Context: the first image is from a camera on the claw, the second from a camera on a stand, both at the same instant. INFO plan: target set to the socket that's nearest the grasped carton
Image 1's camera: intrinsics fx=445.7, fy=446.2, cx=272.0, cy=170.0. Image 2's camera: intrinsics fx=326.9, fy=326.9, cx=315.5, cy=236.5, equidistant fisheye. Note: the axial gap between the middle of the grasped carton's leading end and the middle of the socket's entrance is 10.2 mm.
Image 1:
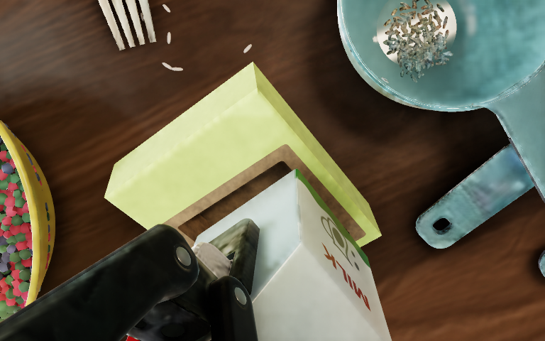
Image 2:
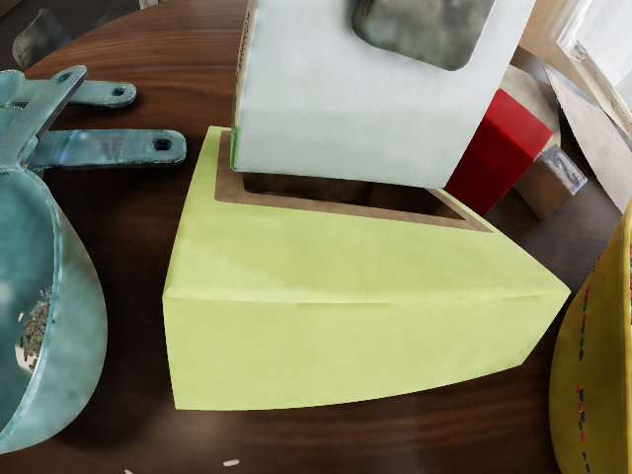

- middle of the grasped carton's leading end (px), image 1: [283, 246]
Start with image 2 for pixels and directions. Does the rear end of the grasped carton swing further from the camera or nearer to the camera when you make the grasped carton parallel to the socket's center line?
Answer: further
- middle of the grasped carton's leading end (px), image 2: [325, 127]
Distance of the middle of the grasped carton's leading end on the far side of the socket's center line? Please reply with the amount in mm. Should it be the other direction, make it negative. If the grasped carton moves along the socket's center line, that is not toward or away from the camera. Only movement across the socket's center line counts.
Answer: 0.9
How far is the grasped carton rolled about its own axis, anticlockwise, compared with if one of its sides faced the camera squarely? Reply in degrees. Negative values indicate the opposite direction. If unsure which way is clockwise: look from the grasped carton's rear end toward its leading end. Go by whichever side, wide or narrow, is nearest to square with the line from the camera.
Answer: 19
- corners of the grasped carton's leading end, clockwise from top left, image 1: [196, 235], [297, 166], [368, 257], [270, 316]
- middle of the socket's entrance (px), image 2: [337, 168]
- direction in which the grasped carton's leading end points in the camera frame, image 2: [-0.23, 0.70, 0.68]
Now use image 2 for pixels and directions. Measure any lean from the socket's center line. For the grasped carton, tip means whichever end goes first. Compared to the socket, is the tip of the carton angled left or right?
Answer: Left.
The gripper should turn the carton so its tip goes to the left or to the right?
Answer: So the tip goes to the right.
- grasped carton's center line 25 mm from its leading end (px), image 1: [282, 283]
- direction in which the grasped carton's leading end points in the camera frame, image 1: [0.02, -0.37, 0.93]
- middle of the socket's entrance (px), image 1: [266, 231]
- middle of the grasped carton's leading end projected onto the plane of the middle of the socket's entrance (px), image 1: [280, 229]
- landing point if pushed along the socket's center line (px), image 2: [317, 162]
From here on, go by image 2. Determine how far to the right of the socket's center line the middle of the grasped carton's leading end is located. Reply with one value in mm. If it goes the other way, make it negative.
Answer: -5.7
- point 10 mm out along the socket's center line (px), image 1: [269, 248]
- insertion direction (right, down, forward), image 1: [-0.10, -0.60, 0.80]
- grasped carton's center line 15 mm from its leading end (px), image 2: [340, 76]
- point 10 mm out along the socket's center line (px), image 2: [345, 133]
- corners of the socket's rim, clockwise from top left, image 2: [237, 134], [381, 157], [467, 220], [244, 192]
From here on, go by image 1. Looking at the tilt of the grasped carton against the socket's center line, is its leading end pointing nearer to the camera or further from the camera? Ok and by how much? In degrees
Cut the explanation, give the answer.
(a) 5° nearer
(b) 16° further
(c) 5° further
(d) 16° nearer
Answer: b
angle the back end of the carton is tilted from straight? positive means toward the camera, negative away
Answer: +16°
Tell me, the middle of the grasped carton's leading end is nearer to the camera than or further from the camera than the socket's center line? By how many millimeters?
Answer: 0.2 mm nearer
